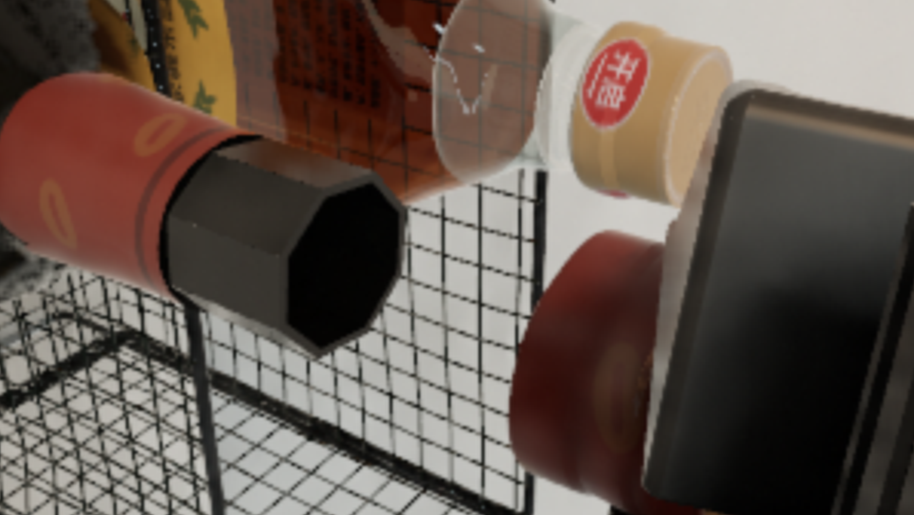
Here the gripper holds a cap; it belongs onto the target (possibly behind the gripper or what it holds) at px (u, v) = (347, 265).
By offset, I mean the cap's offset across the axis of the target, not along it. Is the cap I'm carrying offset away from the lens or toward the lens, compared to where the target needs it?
It's offset away from the lens.
